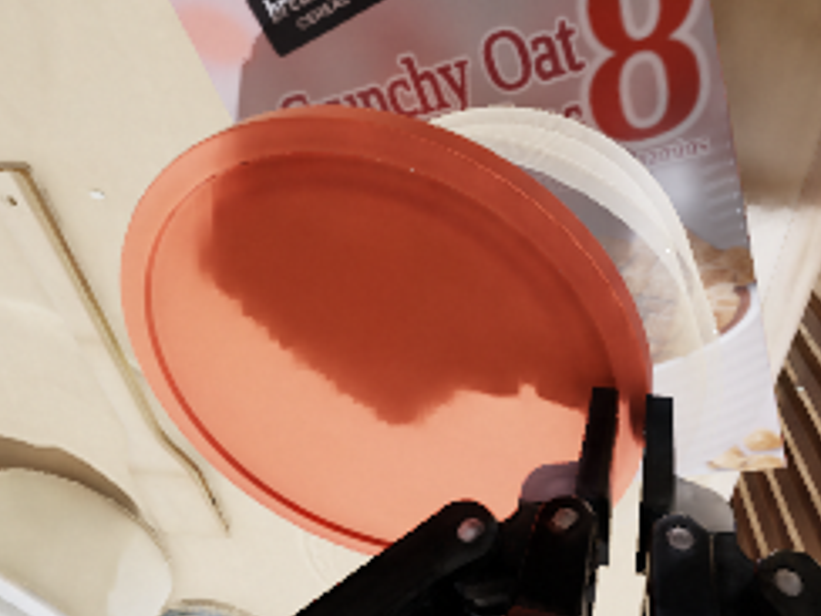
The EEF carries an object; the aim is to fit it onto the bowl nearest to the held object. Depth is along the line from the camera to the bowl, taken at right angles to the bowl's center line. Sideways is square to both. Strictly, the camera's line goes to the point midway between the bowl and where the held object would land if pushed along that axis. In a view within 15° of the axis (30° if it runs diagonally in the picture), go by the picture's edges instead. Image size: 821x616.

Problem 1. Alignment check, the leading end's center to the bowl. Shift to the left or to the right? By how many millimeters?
Right, 23 mm
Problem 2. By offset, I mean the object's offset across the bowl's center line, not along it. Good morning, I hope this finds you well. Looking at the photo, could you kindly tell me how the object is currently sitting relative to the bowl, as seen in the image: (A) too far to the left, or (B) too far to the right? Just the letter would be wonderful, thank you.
A
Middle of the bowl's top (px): (468, 381)
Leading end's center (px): (387, 372)
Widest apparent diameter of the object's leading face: 546 px
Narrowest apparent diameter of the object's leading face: 398 px
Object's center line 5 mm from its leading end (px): (379, 382)
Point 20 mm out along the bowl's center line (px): (445, 428)
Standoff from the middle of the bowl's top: 3 mm
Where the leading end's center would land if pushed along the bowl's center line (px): (391, 366)
